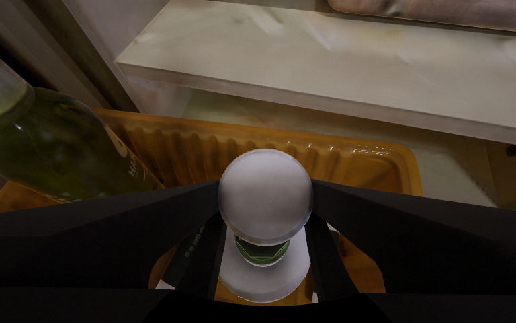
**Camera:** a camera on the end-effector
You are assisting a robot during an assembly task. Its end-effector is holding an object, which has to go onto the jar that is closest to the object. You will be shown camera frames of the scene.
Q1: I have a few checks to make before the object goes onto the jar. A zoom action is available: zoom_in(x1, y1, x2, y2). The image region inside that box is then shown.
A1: zoom_in(190, 140, 340, 290)
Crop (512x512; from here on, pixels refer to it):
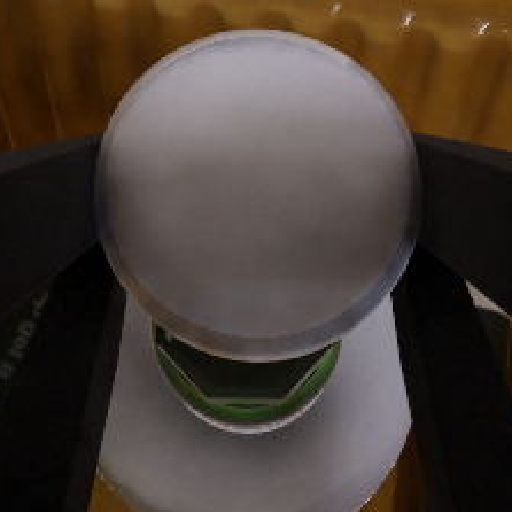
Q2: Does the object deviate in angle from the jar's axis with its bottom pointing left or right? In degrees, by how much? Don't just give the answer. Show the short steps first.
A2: Bottom at (256, 199)
10 mm back along its center line: (256, 172)
If it were straight, that would be at (255, 160)
The difference has a component of 0.6 px right
At about 10.68 px/mm, that's 0.6 / 10.68 = 0.1 mm
Its back end leans asin(0.1 / 10) = 1° that way, so its bottom points left
Final answer: left, 1°
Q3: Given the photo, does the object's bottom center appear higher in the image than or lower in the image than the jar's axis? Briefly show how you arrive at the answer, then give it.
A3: Bottom at (256, 199), jar at (245, 305)
Gap along the axis ≈ 34.2 mm
Pushed straight on, it lands at (258, 288)
Its miss has a component of 16.4 px toward the top of the picture
Scale that way ≈ 7.1 px/mm
Offset = 16.4 / 7.1 = 2.3 mm
Final answer: higher
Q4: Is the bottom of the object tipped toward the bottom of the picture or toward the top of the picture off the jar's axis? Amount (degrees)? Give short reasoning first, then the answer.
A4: Bottom at (256, 199)
10 mm back along its center line: (256, 172)
If it were straight, that would be at (255, 160)
The difference has a component of 11.9 px toward the bottom of the picture
At about 9.84 px/mm, that's 11.9 / 9.84 = 1.2 mm
Its back end leans asin(1.2 / 10) = 7° that way, so its bottom points toward the top of the picture
Final answer: up, 7°
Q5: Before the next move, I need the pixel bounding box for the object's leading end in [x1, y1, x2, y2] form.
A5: [106, 61, 409, 361]
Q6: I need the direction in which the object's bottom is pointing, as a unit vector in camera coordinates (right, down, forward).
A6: [0.03, 0.40, 0.92]
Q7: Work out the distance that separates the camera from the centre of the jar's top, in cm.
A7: 11.6 cm
